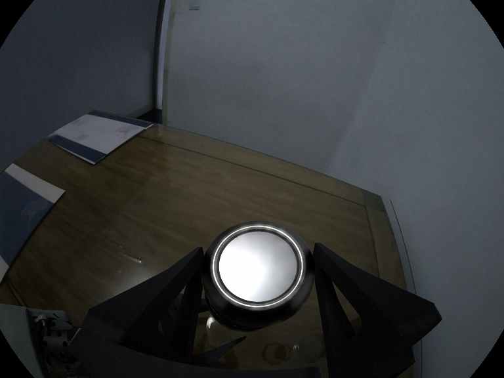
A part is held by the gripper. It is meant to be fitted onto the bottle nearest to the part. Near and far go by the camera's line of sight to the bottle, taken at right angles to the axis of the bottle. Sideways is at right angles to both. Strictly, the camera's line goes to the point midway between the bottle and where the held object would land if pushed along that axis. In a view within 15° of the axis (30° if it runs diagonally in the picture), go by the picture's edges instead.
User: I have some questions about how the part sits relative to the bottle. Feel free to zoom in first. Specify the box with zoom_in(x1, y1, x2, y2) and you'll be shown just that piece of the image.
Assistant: zoom_in(160, 180, 340, 360)
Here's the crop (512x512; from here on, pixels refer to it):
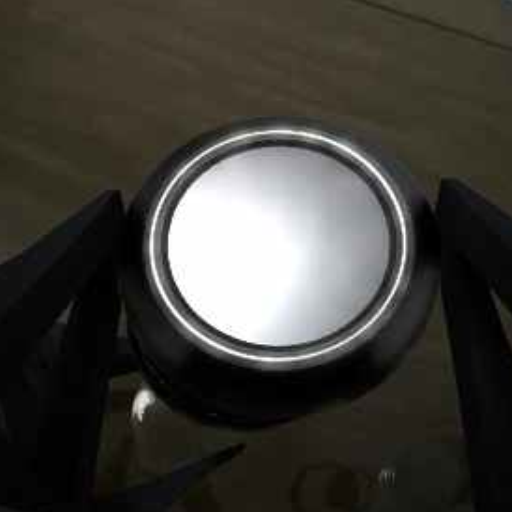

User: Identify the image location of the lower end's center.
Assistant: [279, 261]

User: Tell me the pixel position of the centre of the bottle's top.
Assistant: [248, 311]

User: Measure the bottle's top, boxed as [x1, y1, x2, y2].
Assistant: [126, 210, 363, 426]

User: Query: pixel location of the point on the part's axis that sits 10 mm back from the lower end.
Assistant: [278, 242]

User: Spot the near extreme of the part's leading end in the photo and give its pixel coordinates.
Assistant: [203, 401]

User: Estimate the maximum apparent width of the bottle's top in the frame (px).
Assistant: 240 px

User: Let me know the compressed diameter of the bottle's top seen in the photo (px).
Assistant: 214 px

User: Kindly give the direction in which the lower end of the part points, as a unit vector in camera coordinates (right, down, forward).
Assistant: [0.03, 0.70, 0.71]

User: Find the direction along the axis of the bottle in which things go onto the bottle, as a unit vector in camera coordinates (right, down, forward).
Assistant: [-0.20, 0.74, 0.65]

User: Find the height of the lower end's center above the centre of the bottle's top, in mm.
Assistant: 31.3 mm

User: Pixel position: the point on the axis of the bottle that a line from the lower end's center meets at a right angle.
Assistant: [276, 261]

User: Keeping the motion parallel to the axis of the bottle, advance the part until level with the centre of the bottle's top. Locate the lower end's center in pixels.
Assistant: [250, 311]

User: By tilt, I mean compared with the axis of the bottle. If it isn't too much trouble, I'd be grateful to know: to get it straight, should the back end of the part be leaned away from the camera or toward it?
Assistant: Away

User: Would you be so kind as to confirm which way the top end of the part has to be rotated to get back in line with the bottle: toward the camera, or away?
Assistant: Away

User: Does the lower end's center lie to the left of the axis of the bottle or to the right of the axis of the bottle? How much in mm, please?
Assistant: Right, 0.5 mm

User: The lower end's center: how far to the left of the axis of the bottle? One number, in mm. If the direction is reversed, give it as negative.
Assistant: -0.5

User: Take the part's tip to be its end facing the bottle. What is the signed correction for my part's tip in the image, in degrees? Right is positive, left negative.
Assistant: -10°

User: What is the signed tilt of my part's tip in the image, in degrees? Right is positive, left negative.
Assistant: 10°

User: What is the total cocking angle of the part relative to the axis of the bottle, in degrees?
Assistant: 14°
